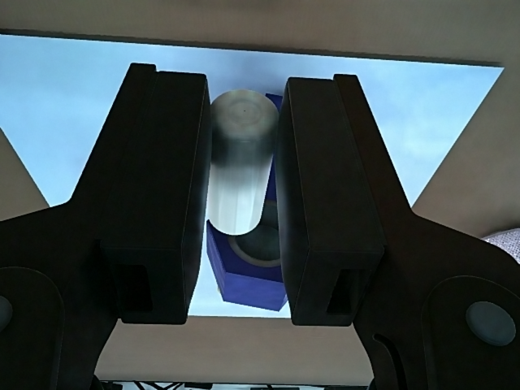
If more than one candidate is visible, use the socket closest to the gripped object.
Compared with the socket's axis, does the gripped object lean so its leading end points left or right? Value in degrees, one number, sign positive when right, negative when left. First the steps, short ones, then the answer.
Leading end at (234, 212)
30 mm back along its center line: (241, 140)
If it were straight, that would be at (241, 139)
The difference has a component of 0.7 px right
At about 4.48 px/mm, that's 0.7 / 4.48 = 0.2 mm
Its tail end leans asin(0.2 / 30) = 0° that way
Answer: 0
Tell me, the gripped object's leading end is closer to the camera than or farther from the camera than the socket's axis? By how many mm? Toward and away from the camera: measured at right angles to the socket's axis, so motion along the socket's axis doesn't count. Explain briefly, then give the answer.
Leading end at (234, 212), socket at (265, 231)
Gap along the axis ≈ 14.9 mm
Pushed straight in, it lands at (232, 237)
Its miss has a component of 11.8 px closer to the camera
Scale that way ≈ 2.75 px/mm
Offset = 11.8 / 2.75 = 4.3 mm
Answer: 4.3 mm closer
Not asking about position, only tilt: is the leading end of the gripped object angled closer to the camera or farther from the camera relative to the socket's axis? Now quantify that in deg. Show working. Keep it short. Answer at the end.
If it were straight, the gripped object would be seen about 33° from end-on
It's seen about 32° from end-on
Its tail end leans 33 - 32 = 1° closer to the camera, so its leading end points farther from the camera
Answer: 1° farther
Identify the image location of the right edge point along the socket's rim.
(297, 236)
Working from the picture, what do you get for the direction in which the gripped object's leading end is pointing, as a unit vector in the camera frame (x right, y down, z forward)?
[-0.10, 0.57, 0.82]
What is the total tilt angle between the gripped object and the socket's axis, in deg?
1
